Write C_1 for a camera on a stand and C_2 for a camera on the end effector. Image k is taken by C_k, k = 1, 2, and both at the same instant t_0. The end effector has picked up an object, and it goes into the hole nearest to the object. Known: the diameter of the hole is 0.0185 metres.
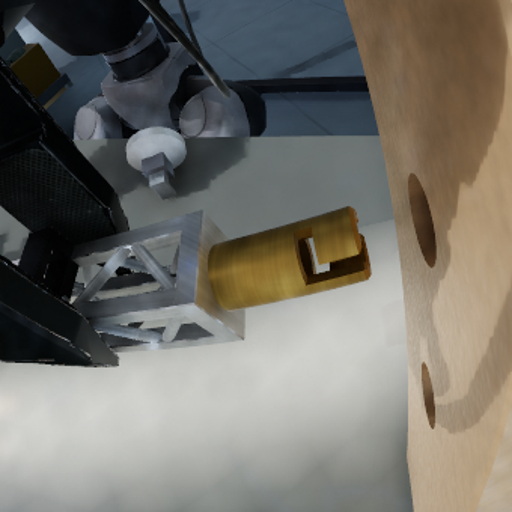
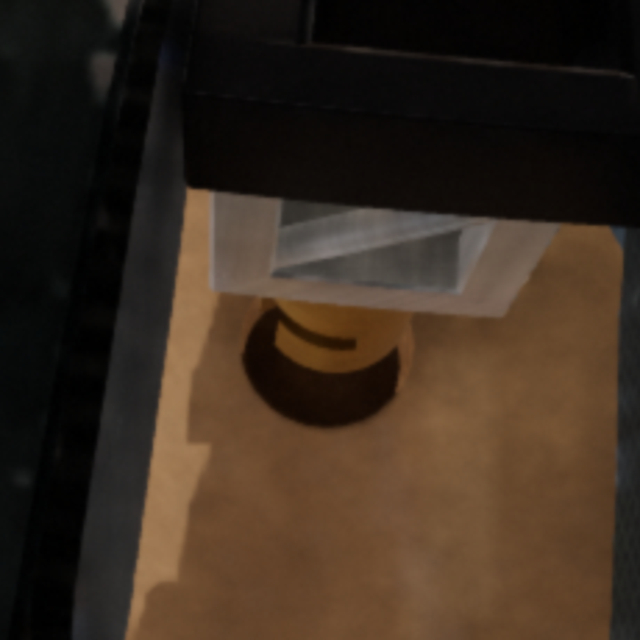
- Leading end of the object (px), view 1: [363, 241]
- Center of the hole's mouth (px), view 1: [421, 220]
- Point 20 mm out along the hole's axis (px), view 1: [321, 245]
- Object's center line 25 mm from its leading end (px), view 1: [245, 272]
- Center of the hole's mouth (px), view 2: [327, 343]
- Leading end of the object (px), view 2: [334, 303]
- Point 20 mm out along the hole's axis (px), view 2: [338, 306]
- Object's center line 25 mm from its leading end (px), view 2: [361, 201]
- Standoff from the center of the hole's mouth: 12 mm
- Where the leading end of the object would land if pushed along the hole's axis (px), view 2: [328, 325]
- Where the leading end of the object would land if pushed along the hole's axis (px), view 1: [421, 226]
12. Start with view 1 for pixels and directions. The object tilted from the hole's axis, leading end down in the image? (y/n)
No
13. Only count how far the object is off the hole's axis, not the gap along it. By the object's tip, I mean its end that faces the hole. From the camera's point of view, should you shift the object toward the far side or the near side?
The near side
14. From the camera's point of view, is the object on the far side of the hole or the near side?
The far side
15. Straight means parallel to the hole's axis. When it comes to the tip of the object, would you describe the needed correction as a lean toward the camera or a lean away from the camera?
Away
